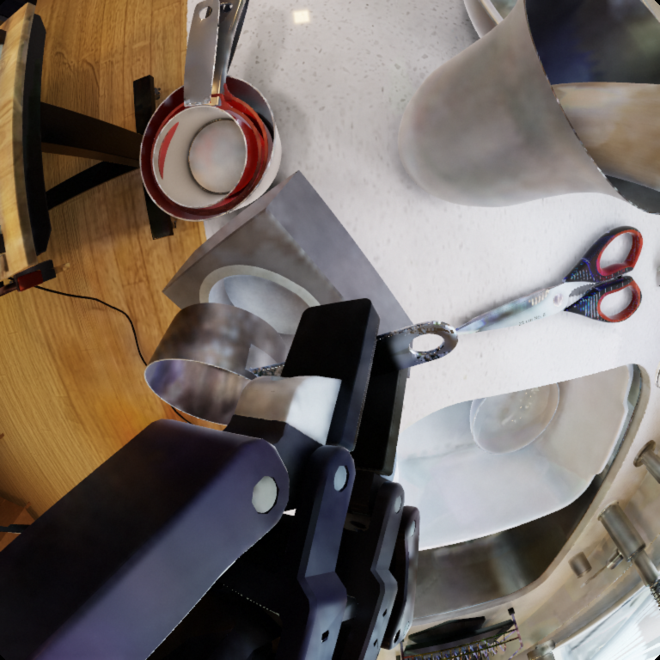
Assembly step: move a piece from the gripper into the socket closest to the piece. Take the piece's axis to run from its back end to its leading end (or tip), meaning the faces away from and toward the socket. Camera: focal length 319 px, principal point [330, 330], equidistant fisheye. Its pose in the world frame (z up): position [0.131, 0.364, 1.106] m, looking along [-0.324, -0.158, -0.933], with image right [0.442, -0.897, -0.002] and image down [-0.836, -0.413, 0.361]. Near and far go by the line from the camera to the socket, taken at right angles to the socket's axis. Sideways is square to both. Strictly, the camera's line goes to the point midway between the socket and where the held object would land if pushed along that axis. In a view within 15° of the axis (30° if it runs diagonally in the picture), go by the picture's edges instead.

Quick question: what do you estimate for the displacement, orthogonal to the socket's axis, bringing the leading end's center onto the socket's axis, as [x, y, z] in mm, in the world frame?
[0.0, -9.4, 0.0]

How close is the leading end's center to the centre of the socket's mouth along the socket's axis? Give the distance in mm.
17 mm

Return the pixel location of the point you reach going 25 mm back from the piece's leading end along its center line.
[213, 393]

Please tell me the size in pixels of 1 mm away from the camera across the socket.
1.3

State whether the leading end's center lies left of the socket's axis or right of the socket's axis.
left

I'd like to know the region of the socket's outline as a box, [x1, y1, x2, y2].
[208, 274, 319, 358]

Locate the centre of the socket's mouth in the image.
[262, 321]

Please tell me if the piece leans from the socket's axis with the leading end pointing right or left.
left

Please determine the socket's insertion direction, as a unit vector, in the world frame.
[0.52, 0.00, -0.86]

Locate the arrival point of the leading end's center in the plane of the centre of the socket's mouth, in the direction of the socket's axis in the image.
[244, 313]

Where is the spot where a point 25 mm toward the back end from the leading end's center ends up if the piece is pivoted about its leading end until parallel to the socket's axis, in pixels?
[203, 391]

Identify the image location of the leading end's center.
[228, 342]

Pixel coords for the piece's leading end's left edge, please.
[173, 321]
